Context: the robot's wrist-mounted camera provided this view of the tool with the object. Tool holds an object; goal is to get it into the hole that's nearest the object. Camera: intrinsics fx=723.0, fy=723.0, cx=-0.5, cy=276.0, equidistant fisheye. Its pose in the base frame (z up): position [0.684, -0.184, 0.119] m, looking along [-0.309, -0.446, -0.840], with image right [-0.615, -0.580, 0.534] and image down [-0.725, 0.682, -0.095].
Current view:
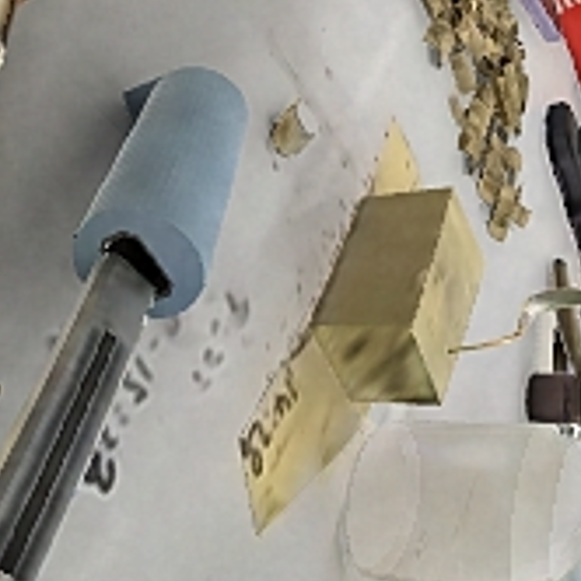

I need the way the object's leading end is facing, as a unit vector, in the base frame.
[0.01, -0.96, -0.29]
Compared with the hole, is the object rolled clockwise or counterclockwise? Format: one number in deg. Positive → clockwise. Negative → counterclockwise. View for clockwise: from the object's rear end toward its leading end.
-11
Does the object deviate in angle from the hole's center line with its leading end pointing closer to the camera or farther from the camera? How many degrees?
1 degree closer
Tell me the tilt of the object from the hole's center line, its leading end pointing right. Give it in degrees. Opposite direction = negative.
0
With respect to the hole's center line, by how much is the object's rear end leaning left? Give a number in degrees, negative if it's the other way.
0
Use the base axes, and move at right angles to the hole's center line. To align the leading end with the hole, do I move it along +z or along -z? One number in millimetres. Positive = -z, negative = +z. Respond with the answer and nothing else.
-2.0
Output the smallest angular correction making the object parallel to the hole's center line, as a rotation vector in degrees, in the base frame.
[1, 0, 0]
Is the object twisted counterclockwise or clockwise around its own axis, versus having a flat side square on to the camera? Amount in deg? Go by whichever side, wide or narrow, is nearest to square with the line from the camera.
26 degrees clockwise
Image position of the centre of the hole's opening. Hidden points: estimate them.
(137, 267)
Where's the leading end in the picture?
(126, 278)
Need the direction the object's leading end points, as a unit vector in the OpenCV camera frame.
[0.40, -0.63, 0.67]
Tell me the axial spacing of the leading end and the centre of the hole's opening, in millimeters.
1.0
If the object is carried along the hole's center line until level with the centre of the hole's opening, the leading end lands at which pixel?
(127, 274)
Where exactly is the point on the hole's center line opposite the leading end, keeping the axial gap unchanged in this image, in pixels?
(135, 271)
